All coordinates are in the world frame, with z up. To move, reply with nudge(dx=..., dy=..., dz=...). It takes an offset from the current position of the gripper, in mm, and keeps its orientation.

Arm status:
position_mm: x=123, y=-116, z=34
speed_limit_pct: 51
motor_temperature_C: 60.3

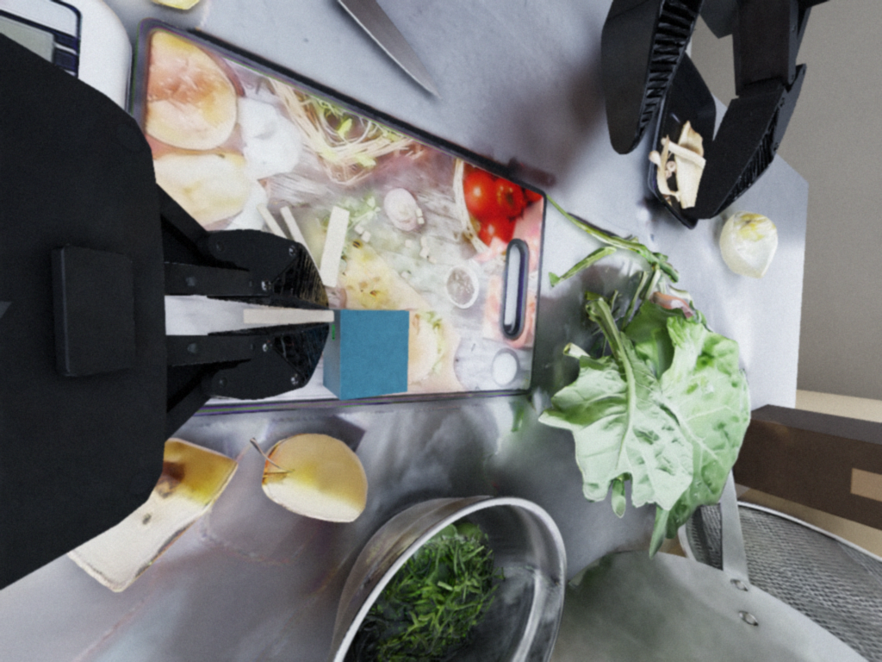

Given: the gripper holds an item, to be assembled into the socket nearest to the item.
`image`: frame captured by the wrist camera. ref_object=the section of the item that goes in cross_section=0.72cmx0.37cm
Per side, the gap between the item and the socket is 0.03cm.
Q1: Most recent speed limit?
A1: 51%
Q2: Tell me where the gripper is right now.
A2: x=123, y=-116, z=34
